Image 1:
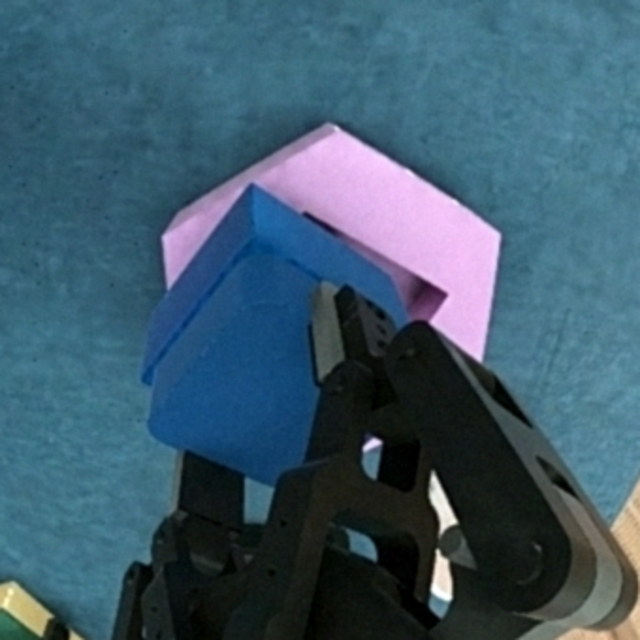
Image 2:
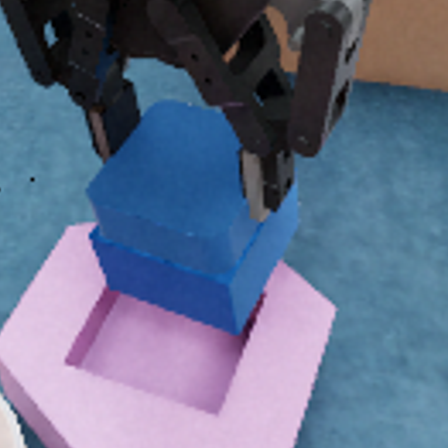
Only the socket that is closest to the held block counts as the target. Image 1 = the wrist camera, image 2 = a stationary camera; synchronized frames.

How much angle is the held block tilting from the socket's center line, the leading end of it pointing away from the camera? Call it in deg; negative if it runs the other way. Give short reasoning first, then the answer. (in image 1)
Leading end at x=271, y=294
50 mm back along its center line: x=279, y=388
If it were straight, that would be at x=270, y=361
The difference has a component of 30.2 px away from the camera
At about 2.9 px/mm, that's 30.2 / 2.9 = 10.4 mm
Its tail end leans asin(10.4 / 50) = 12° that way, so its leading end points towards the camera
Answer: -12

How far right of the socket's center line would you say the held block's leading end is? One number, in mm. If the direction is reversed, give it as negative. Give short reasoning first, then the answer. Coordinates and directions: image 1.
Leading end at x=271, y=294, socket at x=334, y=323
Gap along the axis ≈ 15.8 mm
Pushed straight in, it lands at x=271, y=279
Its miss has a component of 57.6 px left
Scale that way ≈ 2.46 px/mm
Offset = 57.6 / 2.46 = 23.4 mm
Answer: -23.4

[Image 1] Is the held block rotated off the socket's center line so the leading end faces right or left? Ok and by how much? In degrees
Left, 2°

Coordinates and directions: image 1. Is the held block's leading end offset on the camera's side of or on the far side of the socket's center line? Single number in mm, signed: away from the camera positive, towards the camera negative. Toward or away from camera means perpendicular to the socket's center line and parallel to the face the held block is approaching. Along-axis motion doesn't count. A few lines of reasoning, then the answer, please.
Image 1: leading end at x=271, y=294, socket at x=334, y=323
Image 2: leading end at x=204, y=255, socket at x=168, y=326
Let g be the gap along the axis, d the offset away from image 1's camera, and s the offset to the right in image 1
s ≈ -23.4 mm
In image 1 it looks -15.9 mm out along the axis: 0.45 g + 0.89 d + 0.1 s = -15.9
In image 2 it looks 32.8 mm out along the axis: 0.6 g - 0.23 d - 0.77 s = 32.8
Solving: g = 15.7 mm, d = -23.2 mm
Answer: -23.2

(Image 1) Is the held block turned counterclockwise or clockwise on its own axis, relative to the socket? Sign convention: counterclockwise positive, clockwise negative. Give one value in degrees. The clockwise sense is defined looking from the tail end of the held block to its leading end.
-8
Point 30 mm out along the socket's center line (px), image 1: x=342, y=359
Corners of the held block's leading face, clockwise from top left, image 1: x=251, y=180, x=393, y=277, x=286, y=383, x=151, y=313
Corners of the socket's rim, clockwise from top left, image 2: x=126, y=249, x=267, y=292, x=218, y=416, x=61, y=363
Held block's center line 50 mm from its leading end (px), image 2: x=188, y=180
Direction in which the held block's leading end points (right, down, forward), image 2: [0.03, 0.55, 0.84]
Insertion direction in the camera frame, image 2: [-0.16, 0.63, 0.76]
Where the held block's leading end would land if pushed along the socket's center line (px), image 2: x=202, y=277

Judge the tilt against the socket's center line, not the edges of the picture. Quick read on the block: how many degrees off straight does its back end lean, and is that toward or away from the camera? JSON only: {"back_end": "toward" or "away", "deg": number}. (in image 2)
{"back_end": "toward", "deg": 6}

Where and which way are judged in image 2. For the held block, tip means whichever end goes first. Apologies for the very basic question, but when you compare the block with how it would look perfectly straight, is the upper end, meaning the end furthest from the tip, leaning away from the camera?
No
